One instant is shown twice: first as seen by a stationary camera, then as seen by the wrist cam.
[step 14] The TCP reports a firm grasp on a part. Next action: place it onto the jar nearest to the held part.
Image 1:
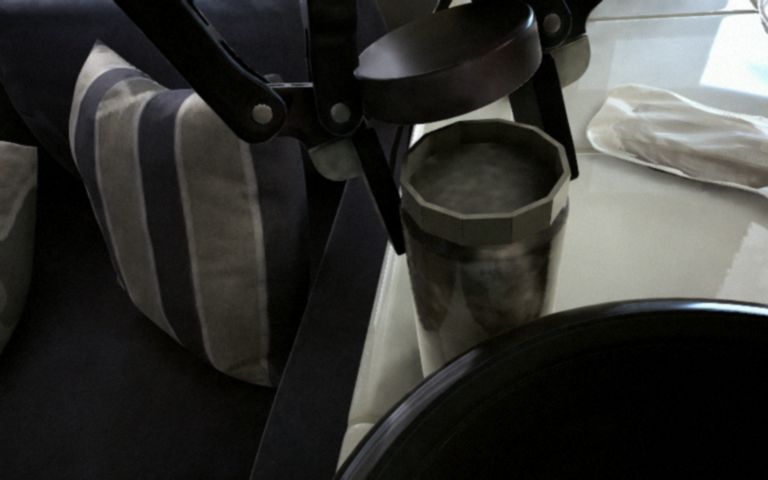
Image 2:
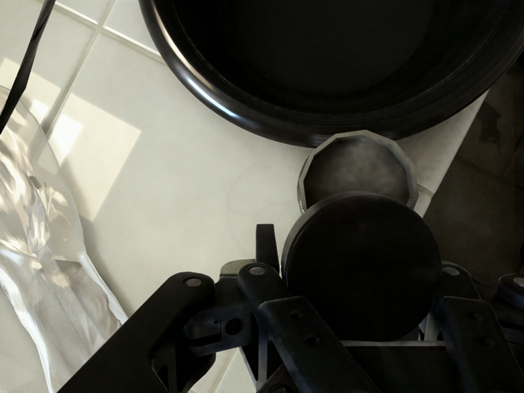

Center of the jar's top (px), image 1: (482, 163)
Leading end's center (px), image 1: (450, 79)
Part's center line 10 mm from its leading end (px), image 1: (439, 40)
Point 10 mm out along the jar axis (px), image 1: (482, 126)
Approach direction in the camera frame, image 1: [0.12, 0.71, 0.69]
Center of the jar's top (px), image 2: (358, 188)
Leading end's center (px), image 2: (354, 264)
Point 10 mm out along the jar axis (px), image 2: (362, 185)
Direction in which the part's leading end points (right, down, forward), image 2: [-0.06, -0.12, 0.99]
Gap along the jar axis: 9.6 mm
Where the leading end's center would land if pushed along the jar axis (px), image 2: (350, 260)
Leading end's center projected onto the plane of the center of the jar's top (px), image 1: (451, 113)
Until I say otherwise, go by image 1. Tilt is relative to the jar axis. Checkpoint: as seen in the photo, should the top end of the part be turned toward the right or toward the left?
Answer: right
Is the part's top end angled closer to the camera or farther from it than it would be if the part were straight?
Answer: It's angled farther from the camera.
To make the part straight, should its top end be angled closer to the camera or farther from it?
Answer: It should be angled closer to the camera.
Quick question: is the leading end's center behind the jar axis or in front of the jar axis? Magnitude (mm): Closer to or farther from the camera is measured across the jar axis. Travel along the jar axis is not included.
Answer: Behind, 22.7 mm
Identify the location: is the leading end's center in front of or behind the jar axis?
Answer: Behind
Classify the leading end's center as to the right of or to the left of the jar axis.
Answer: Left
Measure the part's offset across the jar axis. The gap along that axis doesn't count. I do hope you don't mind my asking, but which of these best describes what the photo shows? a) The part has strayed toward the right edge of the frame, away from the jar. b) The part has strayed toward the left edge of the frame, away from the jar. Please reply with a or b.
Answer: b
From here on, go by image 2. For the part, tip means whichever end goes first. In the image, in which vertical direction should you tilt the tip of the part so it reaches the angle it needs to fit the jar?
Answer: Down
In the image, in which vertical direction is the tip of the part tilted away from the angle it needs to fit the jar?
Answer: Up
